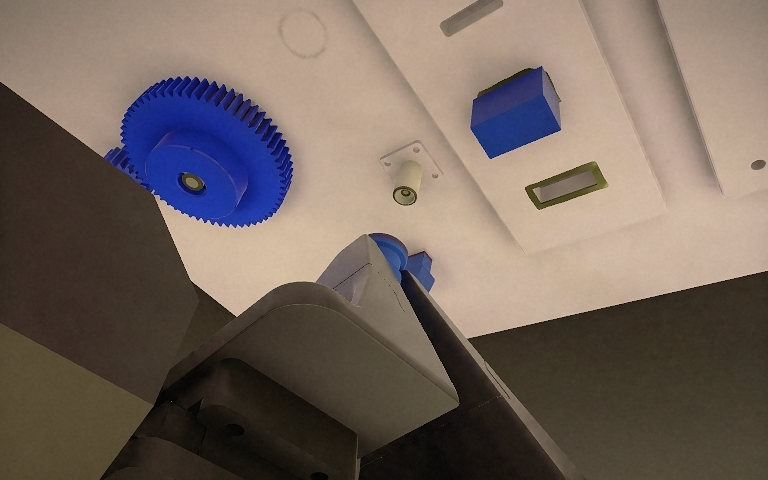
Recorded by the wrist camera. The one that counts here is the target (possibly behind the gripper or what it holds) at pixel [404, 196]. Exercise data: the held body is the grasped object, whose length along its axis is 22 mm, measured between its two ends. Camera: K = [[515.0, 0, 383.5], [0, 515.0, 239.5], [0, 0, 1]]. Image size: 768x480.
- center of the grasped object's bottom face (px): [383, 249]
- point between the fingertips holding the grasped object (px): [382, 264]
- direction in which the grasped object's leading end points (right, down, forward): [0.19, -0.70, 0.68]
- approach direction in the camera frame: [0.18, -0.71, 0.69]
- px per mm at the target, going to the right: 3.0
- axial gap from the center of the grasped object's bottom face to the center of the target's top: 31.8 mm
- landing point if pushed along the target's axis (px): [401, 179]
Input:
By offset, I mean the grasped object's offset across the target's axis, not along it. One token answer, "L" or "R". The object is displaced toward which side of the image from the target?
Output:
L
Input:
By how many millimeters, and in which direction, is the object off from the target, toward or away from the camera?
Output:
7.0 mm toward the camera
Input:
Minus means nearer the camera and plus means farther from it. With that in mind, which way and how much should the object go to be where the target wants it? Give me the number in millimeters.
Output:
+7.0 mm
